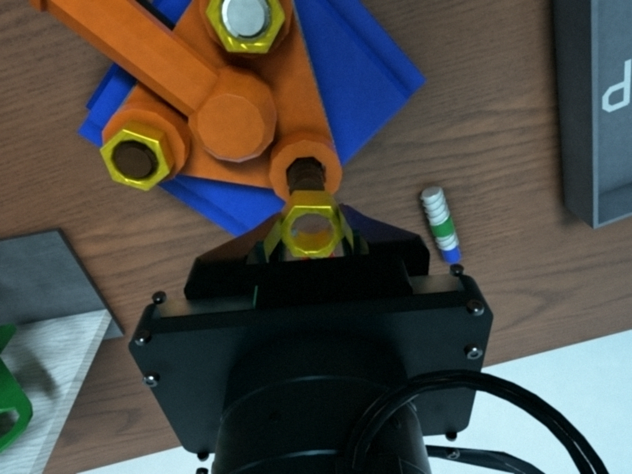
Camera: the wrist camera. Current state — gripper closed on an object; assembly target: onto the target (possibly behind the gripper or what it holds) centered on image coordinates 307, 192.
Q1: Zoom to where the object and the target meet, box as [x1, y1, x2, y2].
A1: [250, 160, 360, 270]
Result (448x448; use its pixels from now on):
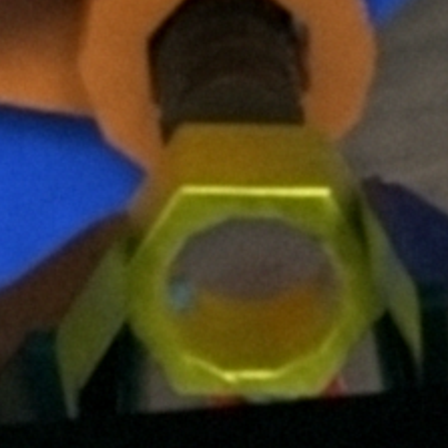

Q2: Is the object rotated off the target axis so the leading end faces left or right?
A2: Right

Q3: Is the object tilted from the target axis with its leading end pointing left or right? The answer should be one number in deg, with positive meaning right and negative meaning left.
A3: 4

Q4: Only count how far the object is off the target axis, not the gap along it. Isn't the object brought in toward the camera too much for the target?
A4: No
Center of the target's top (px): (234, 131)
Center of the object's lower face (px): (249, 227)
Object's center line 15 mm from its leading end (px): (251, 292)
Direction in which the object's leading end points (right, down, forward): [-0.03, -0.56, 0.83]
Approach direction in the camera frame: [-0.09, -0.56, 0.82]
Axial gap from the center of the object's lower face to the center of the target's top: 20.1 mm
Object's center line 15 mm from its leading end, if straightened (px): (259, 292)
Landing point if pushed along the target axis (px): (236, 152)
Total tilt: 4°
